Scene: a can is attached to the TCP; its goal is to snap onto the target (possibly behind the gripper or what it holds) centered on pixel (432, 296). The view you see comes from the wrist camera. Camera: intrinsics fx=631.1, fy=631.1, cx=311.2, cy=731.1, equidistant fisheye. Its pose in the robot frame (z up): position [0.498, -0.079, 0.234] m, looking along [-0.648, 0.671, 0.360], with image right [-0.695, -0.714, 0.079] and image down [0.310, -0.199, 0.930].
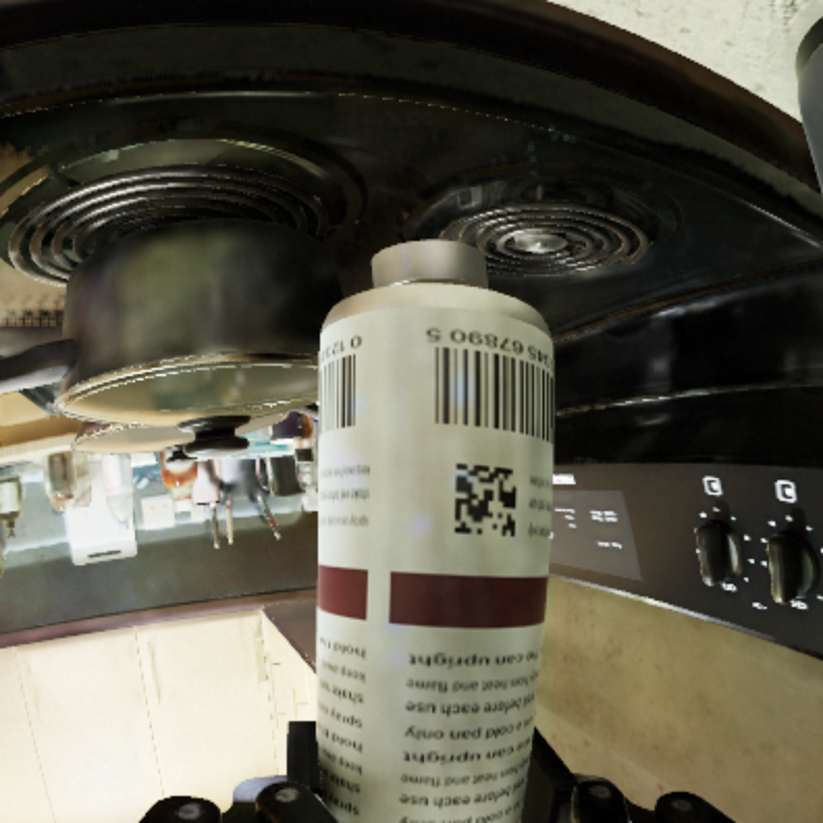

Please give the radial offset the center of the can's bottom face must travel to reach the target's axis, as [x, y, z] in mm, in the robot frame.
[1.8, -0.6, 0.0]
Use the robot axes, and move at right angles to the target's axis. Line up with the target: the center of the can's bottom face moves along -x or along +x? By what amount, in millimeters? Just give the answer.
+x, 2 mm
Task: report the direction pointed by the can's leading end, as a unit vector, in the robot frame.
[-0.09, -0.04, -1.00]
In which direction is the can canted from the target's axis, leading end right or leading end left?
Right
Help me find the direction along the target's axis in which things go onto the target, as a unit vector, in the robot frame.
[0.00, 0.00, -1.00]
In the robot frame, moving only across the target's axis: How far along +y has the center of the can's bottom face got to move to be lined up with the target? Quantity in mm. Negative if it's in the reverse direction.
-1
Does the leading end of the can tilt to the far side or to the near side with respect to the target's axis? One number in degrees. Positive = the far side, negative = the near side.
3.2
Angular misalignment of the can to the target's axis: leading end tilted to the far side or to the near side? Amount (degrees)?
Far side, 3.2 degrees
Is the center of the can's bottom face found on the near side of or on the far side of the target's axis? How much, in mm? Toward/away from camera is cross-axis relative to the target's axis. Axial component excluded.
Far side, 2 mm
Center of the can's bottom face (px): (436, 320)
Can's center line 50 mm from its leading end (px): (434, 528)
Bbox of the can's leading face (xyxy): [326, 281, 546, 348]
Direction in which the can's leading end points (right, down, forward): [0.01, -0.95, -0.32]
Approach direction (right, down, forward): [-0.08, -0.93, -0.36]
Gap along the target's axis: 5 mm
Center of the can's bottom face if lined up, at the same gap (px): (434, 318)
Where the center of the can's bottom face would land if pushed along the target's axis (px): (434, 298)
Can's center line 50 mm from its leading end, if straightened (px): (451, 528)
